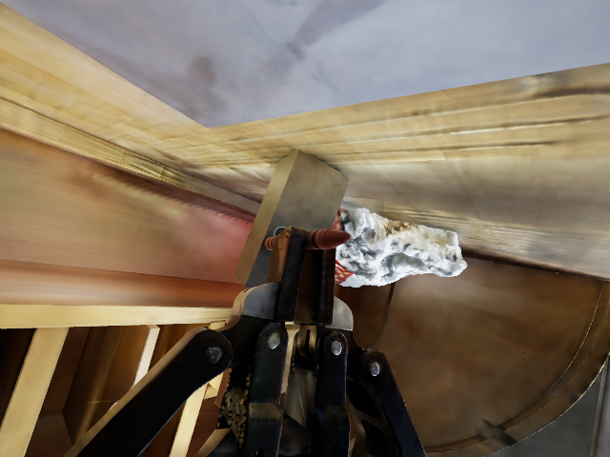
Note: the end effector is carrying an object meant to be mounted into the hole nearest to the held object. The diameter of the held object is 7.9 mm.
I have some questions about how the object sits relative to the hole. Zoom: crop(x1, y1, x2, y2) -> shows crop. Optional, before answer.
crop(220, 190, 320, 290)
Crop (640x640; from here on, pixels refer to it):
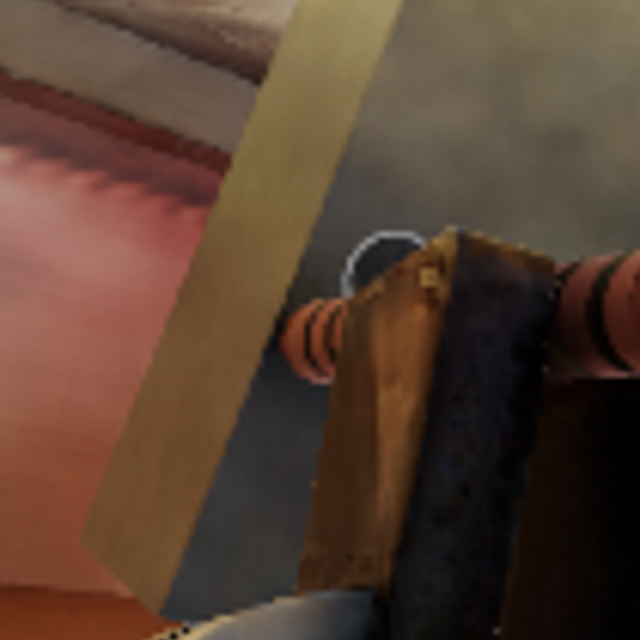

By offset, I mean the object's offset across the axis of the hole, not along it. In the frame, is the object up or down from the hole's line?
It's down from the line in the frame.

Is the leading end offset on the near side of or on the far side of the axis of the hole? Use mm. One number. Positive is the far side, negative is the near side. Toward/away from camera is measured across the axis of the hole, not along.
-7.1

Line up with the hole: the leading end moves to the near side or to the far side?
far side

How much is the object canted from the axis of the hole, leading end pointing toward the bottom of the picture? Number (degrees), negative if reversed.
5

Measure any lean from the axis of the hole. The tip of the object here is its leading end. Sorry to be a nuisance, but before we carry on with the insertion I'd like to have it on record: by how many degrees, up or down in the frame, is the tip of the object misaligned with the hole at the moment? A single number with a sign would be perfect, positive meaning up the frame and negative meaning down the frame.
-5°

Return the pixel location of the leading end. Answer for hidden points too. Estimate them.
(318, 342)

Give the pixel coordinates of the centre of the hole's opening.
(394, 283)

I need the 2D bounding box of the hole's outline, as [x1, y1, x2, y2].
[349, 236, 437, 329]

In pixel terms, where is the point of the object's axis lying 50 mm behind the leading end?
(531, 323)

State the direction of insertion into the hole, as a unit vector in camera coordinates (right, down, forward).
[-0.41, -0.02, 0.91]

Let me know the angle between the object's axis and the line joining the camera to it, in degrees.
18°

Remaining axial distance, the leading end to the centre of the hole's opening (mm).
1.2 mm

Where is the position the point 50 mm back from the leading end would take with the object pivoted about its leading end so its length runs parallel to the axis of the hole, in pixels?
(528, 390)

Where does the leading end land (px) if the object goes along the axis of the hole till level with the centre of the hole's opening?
(314, 342)
